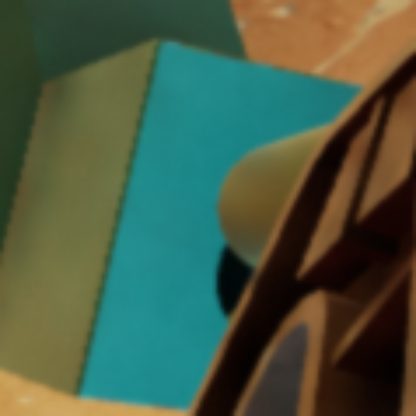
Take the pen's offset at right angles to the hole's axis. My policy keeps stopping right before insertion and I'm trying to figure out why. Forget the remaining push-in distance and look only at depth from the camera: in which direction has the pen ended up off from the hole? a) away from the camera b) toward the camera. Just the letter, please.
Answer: b

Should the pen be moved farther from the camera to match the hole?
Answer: Yes

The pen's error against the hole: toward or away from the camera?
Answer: Toward

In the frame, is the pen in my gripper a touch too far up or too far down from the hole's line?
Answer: up
